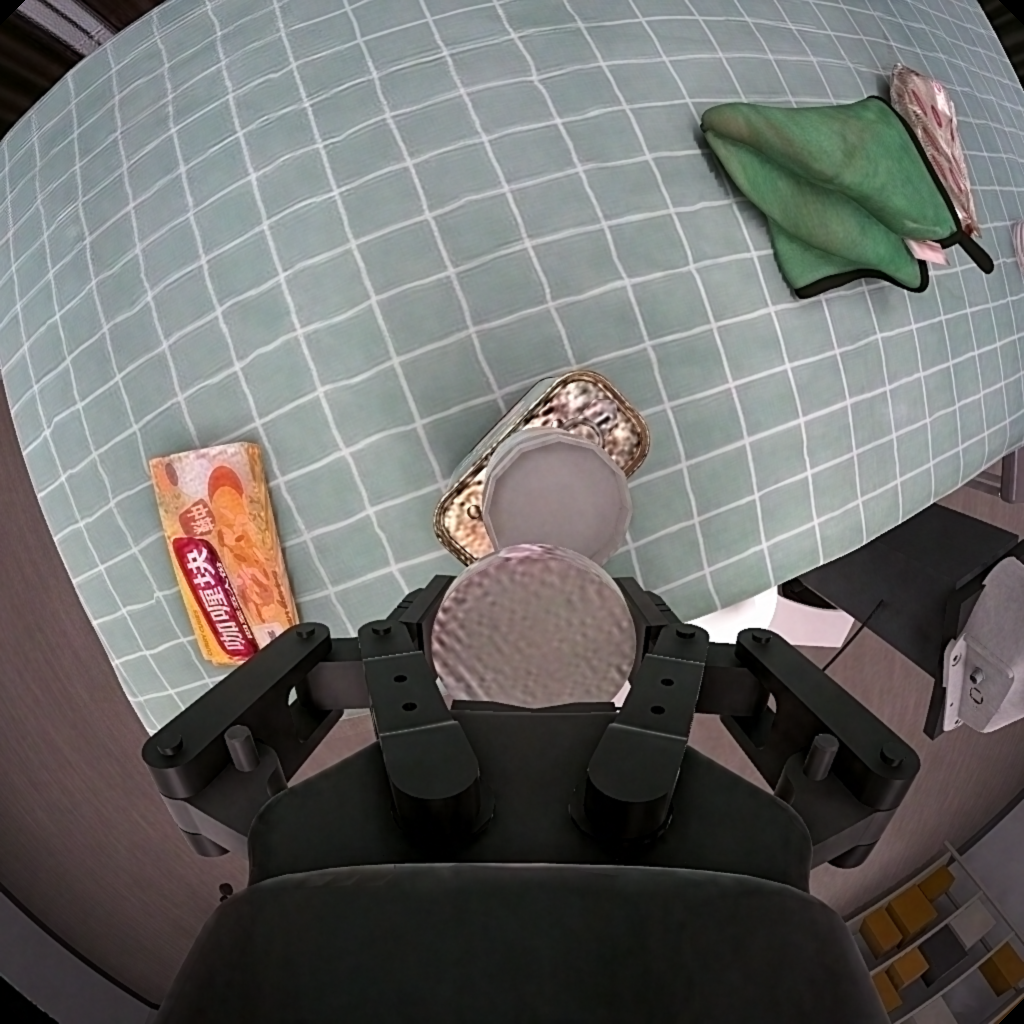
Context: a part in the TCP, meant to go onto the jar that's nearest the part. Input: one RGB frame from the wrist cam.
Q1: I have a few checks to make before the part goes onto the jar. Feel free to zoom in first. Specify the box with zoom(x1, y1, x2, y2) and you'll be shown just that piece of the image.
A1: zoom(250, 370, 770, 890)
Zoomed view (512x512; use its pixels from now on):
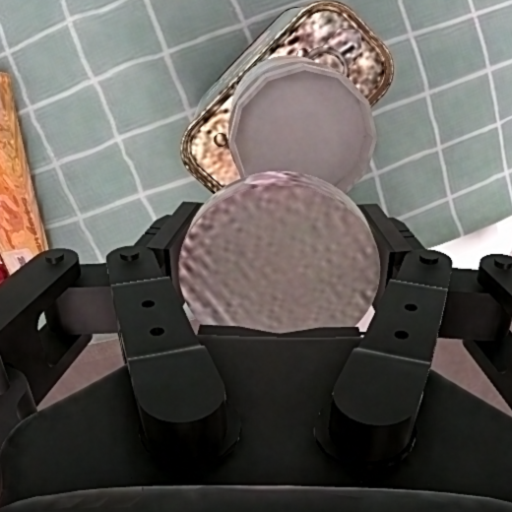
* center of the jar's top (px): (305, 140)
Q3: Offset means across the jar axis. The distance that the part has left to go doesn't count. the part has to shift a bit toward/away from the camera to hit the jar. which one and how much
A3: toward, 22 mm
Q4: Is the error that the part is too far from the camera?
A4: Yes
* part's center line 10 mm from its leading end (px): (279, 278)
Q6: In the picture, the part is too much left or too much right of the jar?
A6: Too much left
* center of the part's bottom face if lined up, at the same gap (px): (322, 169)
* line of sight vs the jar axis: 18°
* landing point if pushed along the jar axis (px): (270, 219)
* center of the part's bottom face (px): (279, 260)
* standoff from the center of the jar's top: 29 mm
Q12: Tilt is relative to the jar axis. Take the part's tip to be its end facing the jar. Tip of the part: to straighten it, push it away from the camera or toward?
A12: Toward
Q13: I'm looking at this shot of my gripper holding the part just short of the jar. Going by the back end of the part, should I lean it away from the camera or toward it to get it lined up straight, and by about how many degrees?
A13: Away from the camera, 3°
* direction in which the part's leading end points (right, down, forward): [0.04, -0.25, 0.97]
